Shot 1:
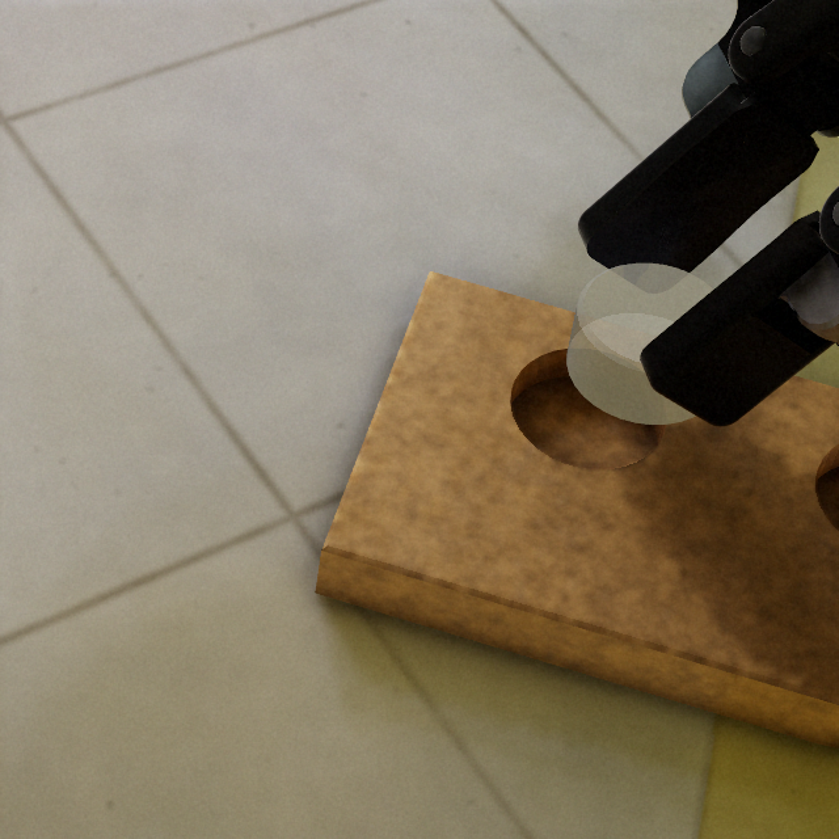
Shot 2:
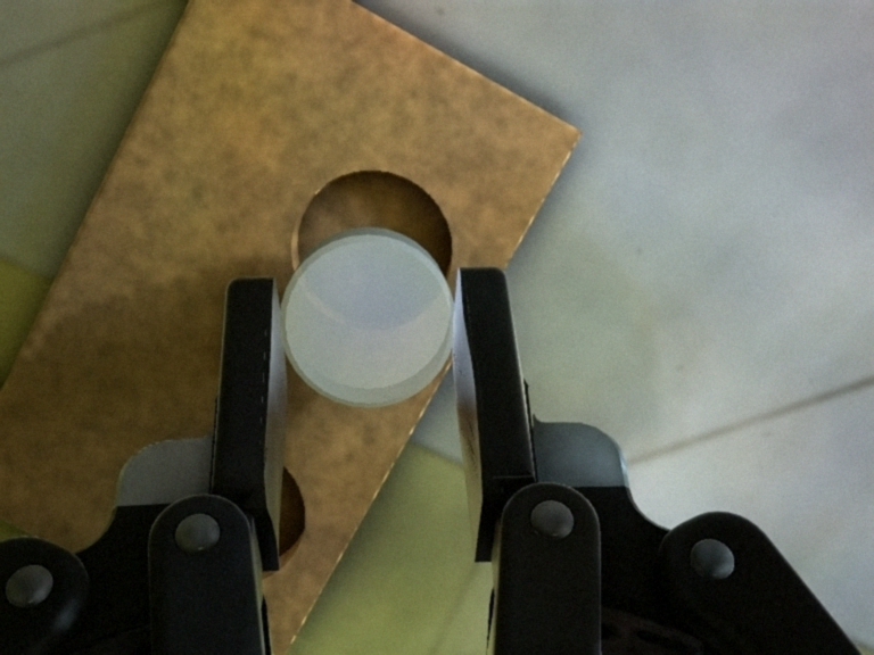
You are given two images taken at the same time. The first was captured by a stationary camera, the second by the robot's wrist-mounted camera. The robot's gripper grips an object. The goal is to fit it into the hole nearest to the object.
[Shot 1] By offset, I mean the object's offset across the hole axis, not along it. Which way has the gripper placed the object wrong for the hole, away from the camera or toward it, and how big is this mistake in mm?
Away from the camera, 4 mm.
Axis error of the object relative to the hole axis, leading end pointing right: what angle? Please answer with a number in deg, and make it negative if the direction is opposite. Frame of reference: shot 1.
+2.0
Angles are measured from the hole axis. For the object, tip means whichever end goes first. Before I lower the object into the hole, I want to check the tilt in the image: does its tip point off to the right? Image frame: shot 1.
Yes
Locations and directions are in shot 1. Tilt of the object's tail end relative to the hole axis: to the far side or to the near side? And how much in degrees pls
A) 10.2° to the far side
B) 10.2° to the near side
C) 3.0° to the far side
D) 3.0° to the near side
C
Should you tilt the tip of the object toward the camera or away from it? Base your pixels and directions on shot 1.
away
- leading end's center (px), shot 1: x=644, y=367
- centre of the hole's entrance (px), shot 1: x=588, y=407
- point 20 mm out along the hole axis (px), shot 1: x=609, y=331
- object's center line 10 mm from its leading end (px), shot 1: x=653, y=326
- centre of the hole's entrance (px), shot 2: x=371, y=251
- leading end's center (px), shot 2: x=368, y=309
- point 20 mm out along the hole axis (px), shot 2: x=363, y=268
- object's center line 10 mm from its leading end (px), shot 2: x=368, y=320
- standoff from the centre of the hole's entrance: 10 mm
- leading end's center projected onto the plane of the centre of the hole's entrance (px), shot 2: x=372, y=299
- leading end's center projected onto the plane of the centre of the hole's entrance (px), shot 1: x=633, y=403
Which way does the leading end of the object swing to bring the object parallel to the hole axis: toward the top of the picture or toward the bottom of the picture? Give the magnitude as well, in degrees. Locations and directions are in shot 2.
0.4° up
